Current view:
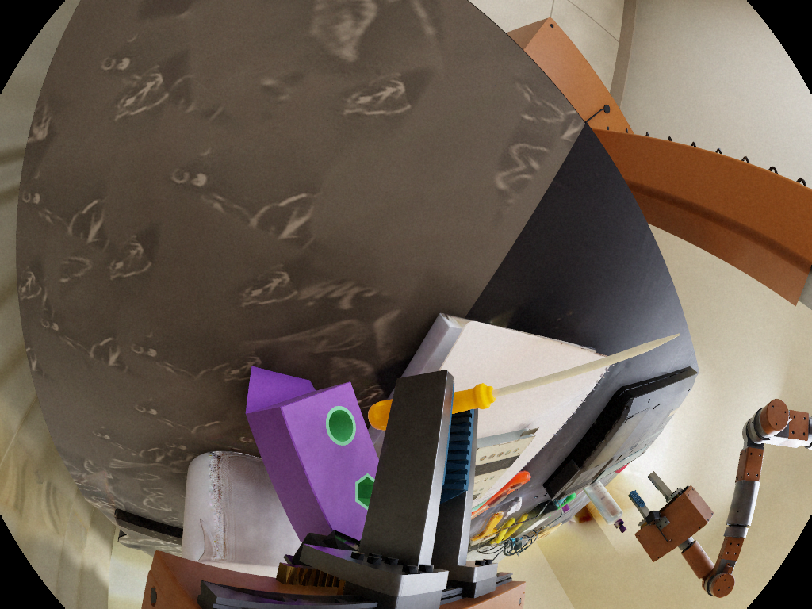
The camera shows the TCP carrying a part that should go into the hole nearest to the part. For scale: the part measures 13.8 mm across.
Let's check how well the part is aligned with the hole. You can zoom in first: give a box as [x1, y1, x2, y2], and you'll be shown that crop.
[290, 340, 410, 460]
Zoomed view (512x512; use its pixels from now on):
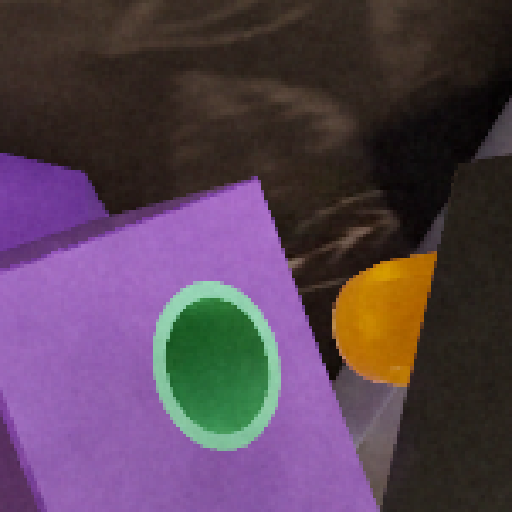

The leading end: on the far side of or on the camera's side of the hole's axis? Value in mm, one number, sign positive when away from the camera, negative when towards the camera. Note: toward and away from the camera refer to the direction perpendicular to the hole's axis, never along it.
-4.1
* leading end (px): (354, 330)
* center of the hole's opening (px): (219, 365)
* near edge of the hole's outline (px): (166, 372)
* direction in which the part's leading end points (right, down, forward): [-0.83, 0.32, 0.46]
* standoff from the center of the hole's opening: 27.0 mm
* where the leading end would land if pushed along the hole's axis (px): (192, 355)
